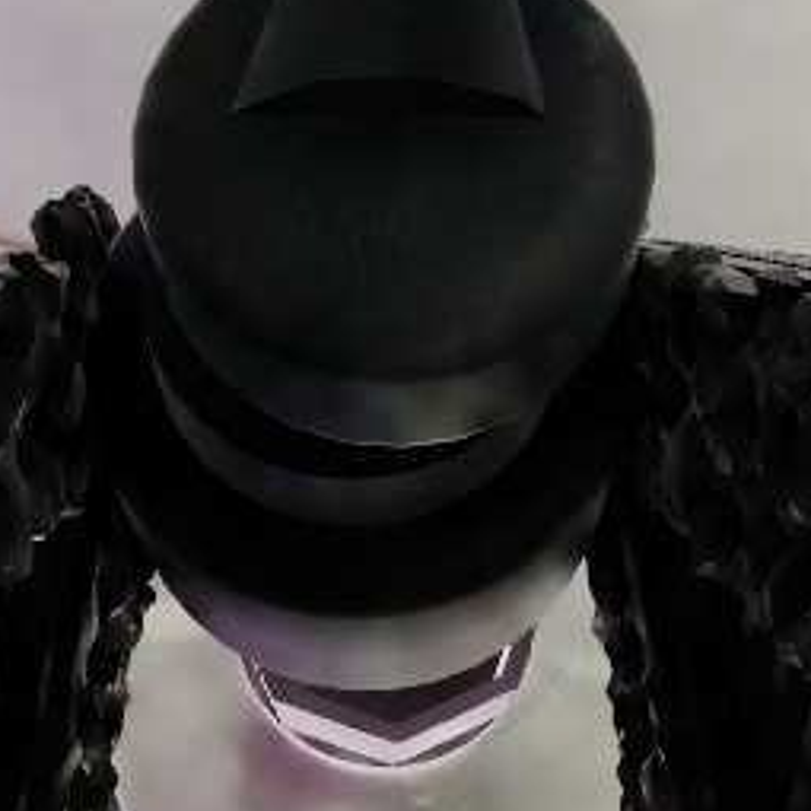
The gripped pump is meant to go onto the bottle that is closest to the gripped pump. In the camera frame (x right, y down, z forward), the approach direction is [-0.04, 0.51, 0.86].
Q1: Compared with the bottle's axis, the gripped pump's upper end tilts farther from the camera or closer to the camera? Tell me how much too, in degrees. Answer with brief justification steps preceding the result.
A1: If it were straight, the gripped pump would be seen about 20° from end-on
It's seen about 20° from end-on
Its upper end leans 20 - 20 = 0°
Answer: 0 deg
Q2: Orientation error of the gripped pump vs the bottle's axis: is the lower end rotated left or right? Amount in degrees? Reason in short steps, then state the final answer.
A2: Lower end at (365, 451)
30 mm back along its center line: (355, 218)
If it were straight, that would be at (368, 221)
The difference has a component of 13.4 px left
At about 22.73 px/mm, that's 13.4 / 22.73 = 0.6 mm
Its upper end leans asin(0.6 / 30) = 1° that way, so its lower end points right
Answer: right, 1 deg
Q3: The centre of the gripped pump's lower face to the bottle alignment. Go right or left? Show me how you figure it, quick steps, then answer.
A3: Lower end at (365, 451), bottle at (387, 578)
Gap along the axis ≈ 19.9 mm
Pushed straight on, it lands at (364, 537)
Its miss has a component of 25.1 px left
Scale that way ≈ 13.11 px/mm
Offset = 25.1 / 13.11 = 1.9 mm
Answer: right
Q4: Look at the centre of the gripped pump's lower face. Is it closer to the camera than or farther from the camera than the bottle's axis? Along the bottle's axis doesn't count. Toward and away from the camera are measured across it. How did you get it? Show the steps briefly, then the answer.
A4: Lower end at (365, 451), bottle at (387, 578)
Gap along the axis ≈ 19.9 mm
Pushed straight on, it lands at (364, 537)
Its miss has a component of 39.7 px farther from the camera
Scale that way ≈ 12.5 px/mm
Offset = 39.7 / 12.5 = 3.2 mm
Answer: farther
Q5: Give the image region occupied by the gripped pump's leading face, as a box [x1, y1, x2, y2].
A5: [127, 238, 603, 690]
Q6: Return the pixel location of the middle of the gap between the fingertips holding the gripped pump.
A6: (366, 335)
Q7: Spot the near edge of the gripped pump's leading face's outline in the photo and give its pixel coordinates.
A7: (354, 691)
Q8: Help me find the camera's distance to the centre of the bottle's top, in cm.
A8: 10.6 cm
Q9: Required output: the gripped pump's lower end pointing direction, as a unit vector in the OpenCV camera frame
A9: [-0.02, 0.51, 0.86]
